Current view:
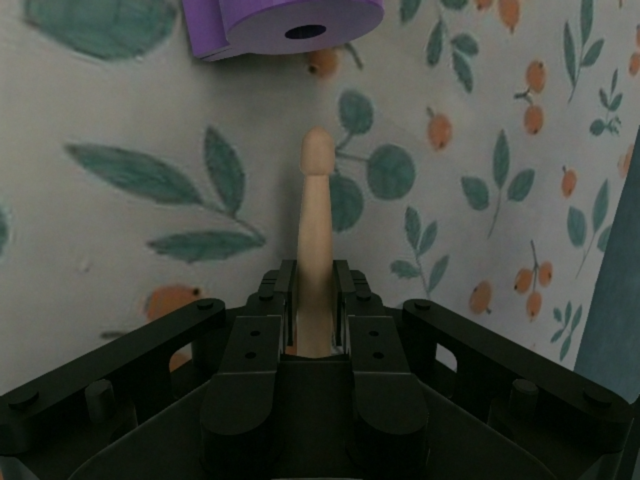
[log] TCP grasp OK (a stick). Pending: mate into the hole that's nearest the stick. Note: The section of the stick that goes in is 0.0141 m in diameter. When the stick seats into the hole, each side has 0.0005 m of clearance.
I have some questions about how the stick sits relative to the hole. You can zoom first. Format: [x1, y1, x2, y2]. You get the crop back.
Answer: [170, 0, 470, 300]
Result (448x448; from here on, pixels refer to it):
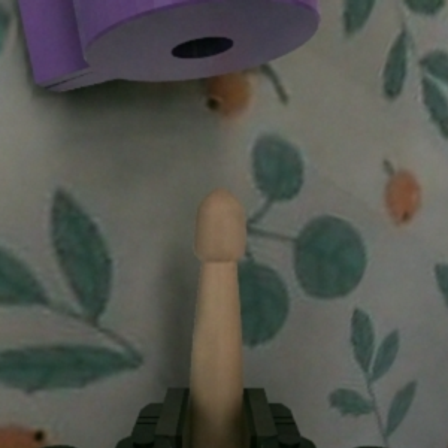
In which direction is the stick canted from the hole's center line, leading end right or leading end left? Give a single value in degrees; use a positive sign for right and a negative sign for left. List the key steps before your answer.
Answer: Leading end at (220, 188)
50 mm back along its center line: (219, 371)
If it were straight, that would be at (245, 370)
The difference has a component of 25.4 px left
At about 3.5 px/mm, that's 25.4 / 3.5 = 7.3 mm
Its tail end leans asin(7.3 / 50) = 8° that way, so its leading end points right
Answer: 8
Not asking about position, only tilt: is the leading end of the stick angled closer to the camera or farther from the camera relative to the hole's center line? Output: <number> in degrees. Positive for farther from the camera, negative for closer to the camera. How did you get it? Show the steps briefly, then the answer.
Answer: If it were straight, the stick would be seen about 87° from end-on
It's seen about 87° from end-on
Its tail end leans 87 - 87 = 0°
Answer: 0
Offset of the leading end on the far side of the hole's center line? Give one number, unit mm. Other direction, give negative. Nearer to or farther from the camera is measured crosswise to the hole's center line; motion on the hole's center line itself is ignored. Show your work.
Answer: Leading end at (220, 188), hole at (202, 48)
Gap along the axis ≈ 31.6 mm
Pushed straight in, it lands at (202, 54)
Its miss has a component of 6.0 px farther from the camera
Scale that way ≈ 1.25 px/mm
Offset = 6.0 / 1.25 = 4.8 mm
Answer: 4.8
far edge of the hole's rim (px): (203, 57)
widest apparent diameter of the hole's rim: 63 px
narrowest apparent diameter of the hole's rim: 20 px
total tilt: 8°
